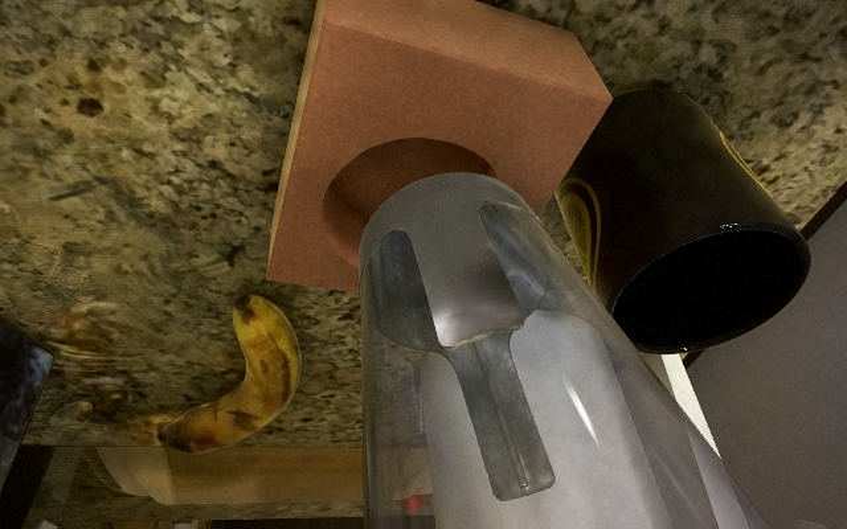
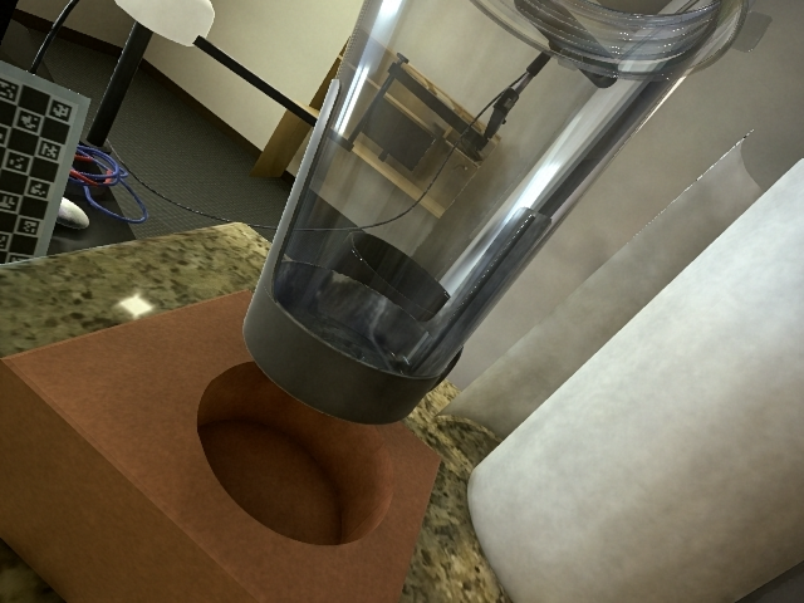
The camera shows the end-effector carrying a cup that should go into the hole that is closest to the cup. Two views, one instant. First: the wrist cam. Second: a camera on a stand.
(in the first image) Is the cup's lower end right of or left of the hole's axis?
Right
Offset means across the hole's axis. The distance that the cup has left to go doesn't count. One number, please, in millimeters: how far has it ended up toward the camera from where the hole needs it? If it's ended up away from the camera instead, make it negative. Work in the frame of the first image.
+7.0 mm
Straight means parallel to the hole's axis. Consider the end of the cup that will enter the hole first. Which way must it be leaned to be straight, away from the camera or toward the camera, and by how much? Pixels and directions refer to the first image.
Toward the camera, 6°
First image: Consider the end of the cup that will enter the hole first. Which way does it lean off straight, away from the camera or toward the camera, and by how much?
Away from the camera, 6°
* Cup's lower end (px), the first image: [446, 246]
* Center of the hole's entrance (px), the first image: [415, 216]
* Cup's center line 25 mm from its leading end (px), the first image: [461, 288]
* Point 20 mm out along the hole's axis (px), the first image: [419, 249]
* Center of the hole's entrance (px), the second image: [307, 438]
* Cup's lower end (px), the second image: [331, 362]
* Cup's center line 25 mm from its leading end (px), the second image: [363, 307]
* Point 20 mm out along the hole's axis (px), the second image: [336, 402]
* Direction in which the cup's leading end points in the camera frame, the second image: [-0.50, 0.83, 0.26]
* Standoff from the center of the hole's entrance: 27.0 mm
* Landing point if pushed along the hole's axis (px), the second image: [294, 410]
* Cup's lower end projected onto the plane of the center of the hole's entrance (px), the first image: [438, 200]
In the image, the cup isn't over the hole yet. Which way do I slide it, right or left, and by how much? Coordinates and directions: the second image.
Right, 10.4 mm
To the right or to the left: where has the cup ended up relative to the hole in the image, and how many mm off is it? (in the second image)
To the left, 10.4 mm
